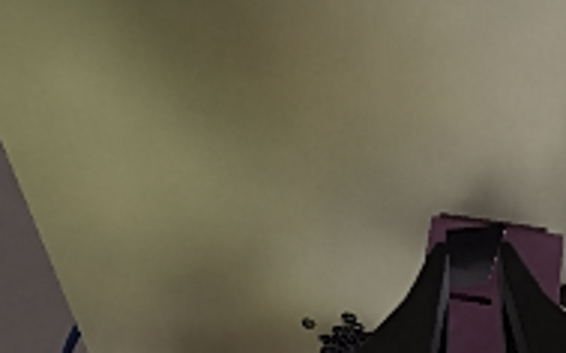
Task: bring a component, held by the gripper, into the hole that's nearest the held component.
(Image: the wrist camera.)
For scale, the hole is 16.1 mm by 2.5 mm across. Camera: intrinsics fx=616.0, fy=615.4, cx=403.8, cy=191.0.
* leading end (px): (465, 284)
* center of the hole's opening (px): (469, 298)
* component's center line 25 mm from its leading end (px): (468, 264)
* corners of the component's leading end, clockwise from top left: (442, 284), (487, 280), (487, 284), (442, 288)
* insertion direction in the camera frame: [0.05, 0.36, 0.93]
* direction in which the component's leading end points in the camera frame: [0.05, 0.38, 0.92]
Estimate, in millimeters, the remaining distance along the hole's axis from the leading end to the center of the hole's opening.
Can't tell exactly when looking along the axis: probably 0 to 21 mm. A side view would help.
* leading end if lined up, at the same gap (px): (471, 291)
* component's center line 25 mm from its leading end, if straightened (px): (468, 266)
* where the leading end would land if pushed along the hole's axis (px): (463, 292)
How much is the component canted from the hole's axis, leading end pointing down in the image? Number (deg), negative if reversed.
1
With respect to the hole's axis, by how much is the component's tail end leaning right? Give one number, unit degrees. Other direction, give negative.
0
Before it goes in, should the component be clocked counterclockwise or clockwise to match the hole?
clockwise
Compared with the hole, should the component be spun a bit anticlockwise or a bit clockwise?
clockwise
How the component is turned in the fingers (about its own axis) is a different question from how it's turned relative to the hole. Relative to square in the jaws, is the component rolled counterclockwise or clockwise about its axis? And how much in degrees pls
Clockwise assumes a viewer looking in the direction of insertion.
5° counterclockwise
